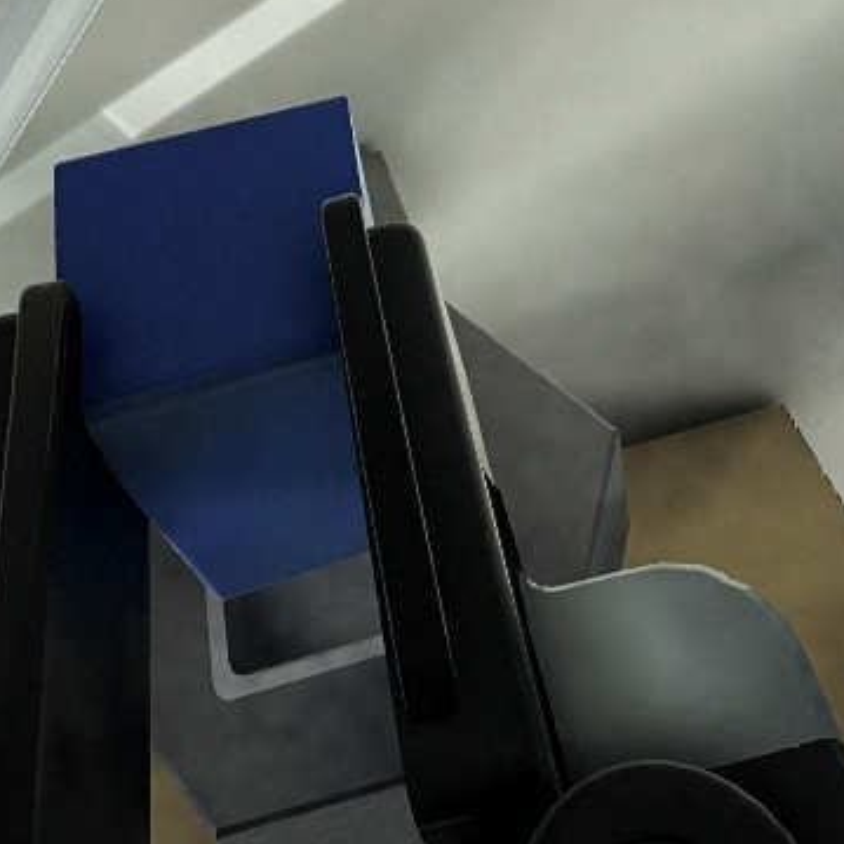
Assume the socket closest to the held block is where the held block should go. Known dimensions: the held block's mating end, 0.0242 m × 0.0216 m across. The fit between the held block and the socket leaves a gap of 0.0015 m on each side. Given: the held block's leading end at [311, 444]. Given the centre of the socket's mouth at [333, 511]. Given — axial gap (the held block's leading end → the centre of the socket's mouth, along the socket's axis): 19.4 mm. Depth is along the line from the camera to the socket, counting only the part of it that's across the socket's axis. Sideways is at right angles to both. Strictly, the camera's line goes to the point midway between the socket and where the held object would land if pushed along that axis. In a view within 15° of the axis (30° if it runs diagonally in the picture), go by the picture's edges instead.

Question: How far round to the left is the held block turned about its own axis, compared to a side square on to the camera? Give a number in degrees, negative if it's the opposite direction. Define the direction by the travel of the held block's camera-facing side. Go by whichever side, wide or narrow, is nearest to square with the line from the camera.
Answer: 12
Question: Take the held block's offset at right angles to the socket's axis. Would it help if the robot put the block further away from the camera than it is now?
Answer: Yes
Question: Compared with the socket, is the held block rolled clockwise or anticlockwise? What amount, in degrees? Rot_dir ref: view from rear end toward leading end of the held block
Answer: anticlockwise, 1°
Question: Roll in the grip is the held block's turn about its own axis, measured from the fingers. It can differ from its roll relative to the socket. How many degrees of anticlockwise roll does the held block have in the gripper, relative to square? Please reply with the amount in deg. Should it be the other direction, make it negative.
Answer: 4
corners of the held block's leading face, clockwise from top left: [188, 370], [390, 306], [456, 534], [215, 611]
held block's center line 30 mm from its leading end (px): [206, 220]
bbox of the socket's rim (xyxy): [208, 373, 459, 669]
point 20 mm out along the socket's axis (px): [284, 401]
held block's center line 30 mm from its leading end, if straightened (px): [213, 219]
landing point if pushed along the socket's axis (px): [357, 549]
